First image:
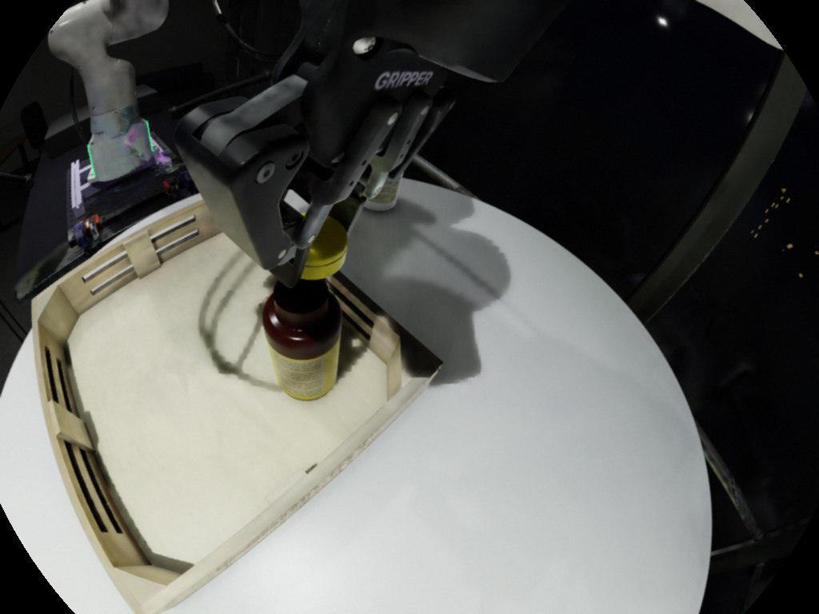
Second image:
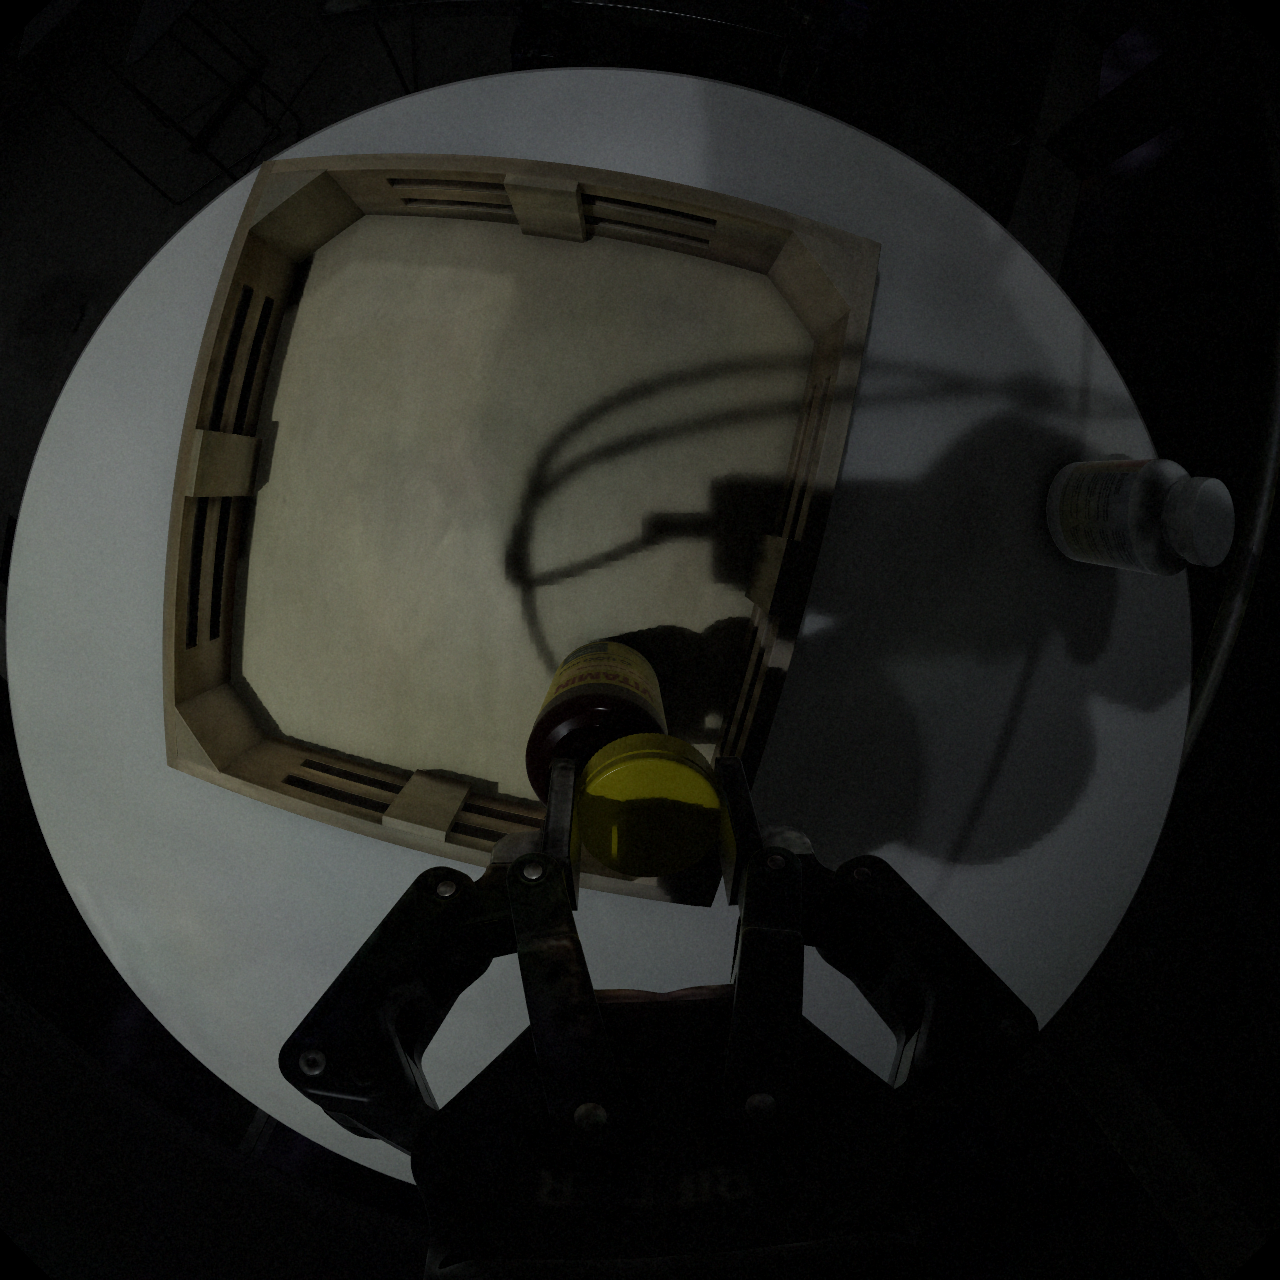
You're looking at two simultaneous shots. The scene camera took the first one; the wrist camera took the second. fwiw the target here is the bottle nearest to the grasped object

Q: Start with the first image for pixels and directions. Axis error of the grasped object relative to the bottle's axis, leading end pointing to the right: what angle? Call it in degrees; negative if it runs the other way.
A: -4
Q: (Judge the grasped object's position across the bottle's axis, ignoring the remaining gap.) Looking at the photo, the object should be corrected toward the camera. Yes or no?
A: Yes
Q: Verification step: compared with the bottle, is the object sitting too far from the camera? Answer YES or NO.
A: YES
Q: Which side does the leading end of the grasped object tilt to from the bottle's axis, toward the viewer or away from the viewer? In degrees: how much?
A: away, 3°
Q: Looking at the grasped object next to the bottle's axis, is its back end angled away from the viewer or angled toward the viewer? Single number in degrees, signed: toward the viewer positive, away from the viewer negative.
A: 3
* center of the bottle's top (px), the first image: (300, 291)
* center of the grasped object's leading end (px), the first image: (310, 252)
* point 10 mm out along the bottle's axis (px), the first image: (300, 279)
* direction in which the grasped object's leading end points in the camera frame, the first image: [-0.31, 0.57, 0.76]
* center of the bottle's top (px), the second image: (595, 791)
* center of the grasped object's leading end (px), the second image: (647, 794)
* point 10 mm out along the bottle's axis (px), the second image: (593, 806)
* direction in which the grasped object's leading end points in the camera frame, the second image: [-0.02, -0.29, 0.96]
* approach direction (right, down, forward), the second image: [-0.02, -0.21, 0.98]
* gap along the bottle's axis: 14.6 mm
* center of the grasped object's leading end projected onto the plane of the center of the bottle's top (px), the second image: (646, 773)
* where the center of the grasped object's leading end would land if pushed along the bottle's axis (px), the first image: (310, 270)
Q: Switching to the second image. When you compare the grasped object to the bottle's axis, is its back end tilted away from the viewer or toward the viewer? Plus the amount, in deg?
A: away, 5°
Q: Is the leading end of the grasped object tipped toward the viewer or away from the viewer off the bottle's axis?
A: toward
